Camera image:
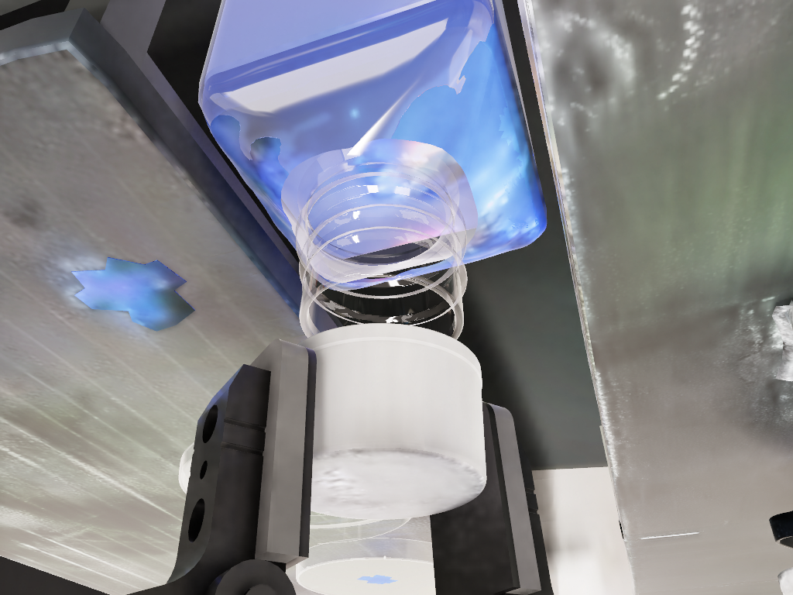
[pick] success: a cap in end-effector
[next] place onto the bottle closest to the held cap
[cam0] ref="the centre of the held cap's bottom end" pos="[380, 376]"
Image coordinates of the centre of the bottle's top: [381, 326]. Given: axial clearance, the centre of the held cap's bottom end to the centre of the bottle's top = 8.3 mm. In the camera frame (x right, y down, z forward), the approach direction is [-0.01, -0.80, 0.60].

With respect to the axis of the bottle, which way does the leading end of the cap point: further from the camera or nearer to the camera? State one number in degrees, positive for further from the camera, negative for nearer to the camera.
-1.8
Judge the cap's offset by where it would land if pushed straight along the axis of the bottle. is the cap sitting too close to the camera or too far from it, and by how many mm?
too far from the camera, 5.9 mm
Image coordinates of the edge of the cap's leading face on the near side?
[380, 321]
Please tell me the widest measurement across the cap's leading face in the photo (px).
202
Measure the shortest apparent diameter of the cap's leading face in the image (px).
96
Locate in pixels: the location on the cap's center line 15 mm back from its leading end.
[379, 446]
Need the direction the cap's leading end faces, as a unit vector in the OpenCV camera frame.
[-0.01, -0.82, 0.57]
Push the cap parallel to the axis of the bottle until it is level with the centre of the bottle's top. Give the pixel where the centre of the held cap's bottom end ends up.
[380, 342]
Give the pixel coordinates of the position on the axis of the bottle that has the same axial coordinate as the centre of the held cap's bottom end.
[381, 361]
